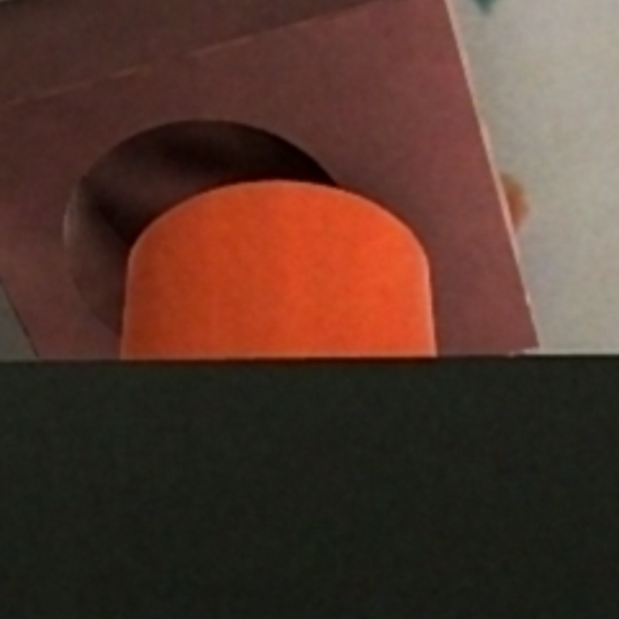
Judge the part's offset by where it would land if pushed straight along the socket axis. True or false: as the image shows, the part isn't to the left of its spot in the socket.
True
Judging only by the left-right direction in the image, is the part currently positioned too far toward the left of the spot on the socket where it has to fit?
No
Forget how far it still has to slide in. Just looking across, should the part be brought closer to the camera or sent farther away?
farther away
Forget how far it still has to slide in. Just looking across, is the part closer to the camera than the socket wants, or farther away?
closer
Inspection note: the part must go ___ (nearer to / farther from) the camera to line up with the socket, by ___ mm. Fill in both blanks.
Farther from, 2.8 mm
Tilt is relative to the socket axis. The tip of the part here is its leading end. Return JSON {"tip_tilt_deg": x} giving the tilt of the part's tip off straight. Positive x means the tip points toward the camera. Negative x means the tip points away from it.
{"tip_tilt_deg": 18}
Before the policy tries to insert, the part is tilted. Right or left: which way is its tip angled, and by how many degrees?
Left, 2 degrees
